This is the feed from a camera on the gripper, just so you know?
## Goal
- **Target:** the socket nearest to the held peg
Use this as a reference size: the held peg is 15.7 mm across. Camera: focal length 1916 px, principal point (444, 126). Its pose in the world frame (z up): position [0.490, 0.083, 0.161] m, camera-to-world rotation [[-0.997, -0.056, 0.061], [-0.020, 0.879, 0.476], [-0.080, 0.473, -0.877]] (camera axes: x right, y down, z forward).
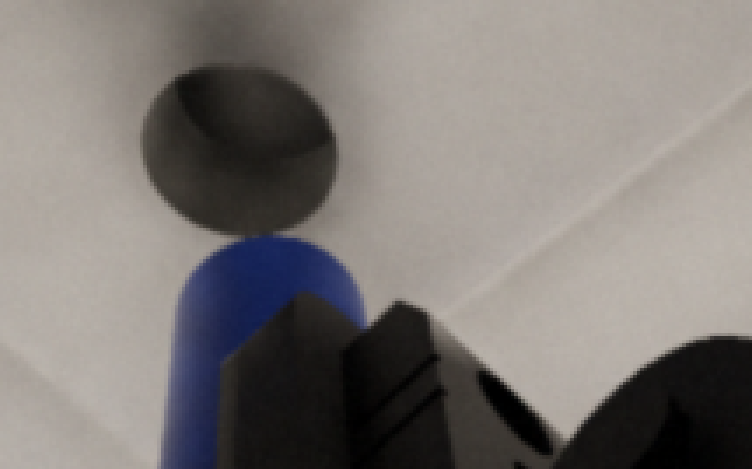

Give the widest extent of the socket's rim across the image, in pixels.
198
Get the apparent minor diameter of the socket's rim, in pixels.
168
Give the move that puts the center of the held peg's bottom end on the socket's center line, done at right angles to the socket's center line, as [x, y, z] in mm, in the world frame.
[4.4, -9.3, 0.0]
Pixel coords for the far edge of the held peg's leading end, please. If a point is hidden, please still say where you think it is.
(246, 403)
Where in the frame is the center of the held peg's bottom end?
(270, 320)
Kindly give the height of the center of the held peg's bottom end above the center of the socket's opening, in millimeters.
11.5
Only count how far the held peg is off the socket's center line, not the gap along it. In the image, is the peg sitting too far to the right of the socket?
Yes
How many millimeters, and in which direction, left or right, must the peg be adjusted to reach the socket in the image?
6.8 mm, left
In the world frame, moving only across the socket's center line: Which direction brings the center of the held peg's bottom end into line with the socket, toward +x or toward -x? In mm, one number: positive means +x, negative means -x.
4.4
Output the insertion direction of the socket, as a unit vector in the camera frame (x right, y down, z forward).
[0.08, -0.47, 0.88]
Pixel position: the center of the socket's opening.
(238, 152)
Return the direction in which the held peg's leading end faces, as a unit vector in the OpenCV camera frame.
[-0.09, -0.34, 0.94]
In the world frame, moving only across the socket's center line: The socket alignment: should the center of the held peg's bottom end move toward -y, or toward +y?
-y
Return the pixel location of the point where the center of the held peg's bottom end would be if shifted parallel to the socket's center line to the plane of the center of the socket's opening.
(291, 247)
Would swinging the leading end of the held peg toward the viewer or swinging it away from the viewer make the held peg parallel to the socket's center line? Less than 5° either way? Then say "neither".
toward
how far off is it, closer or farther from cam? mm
farther, 7.6 mm
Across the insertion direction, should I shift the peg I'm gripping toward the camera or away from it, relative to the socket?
I should shift it toward the camera.
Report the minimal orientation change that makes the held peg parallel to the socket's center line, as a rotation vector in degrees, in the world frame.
[-9, 9, 0]
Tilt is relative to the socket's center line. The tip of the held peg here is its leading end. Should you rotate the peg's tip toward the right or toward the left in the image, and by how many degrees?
Toward the right, 6°
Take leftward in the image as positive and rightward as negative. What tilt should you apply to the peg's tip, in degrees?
-6°
